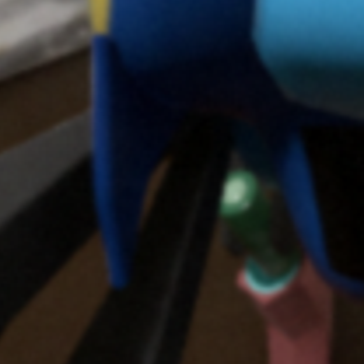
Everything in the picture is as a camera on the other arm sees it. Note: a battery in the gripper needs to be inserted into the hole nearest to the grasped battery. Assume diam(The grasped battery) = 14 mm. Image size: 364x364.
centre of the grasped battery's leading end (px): (280, 257)
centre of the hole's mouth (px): (272, 261)
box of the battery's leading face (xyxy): [261, 236, 299, 278]
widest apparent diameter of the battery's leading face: 46 px
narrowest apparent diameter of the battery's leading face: 35 px
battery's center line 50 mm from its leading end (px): (233, 190)
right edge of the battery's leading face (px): (299, 256)
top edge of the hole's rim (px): (277, 237)
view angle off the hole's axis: 30°
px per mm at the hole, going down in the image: 3.0
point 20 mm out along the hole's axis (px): (255, 236)
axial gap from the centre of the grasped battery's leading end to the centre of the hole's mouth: 0.0021 m
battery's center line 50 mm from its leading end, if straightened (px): (234, 187)
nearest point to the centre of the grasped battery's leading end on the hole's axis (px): (271, 259)
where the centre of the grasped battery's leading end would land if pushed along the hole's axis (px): (282, 259)
